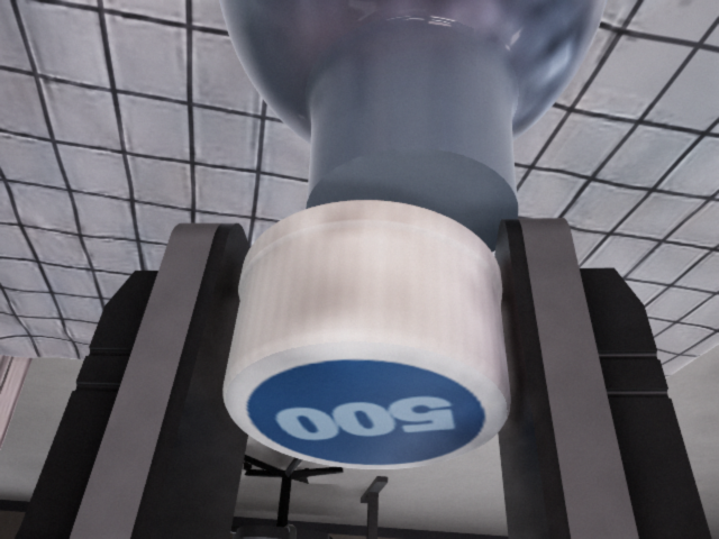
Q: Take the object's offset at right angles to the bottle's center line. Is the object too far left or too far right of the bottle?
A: left
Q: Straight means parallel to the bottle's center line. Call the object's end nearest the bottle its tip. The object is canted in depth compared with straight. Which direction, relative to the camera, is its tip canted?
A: Away from the camera
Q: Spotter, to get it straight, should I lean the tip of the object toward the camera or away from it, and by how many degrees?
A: Toward the camera, 7°
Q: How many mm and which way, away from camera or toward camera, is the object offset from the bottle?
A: 6 mm away from the camera.
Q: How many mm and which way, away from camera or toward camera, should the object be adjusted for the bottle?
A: 6 mm toward the camera.
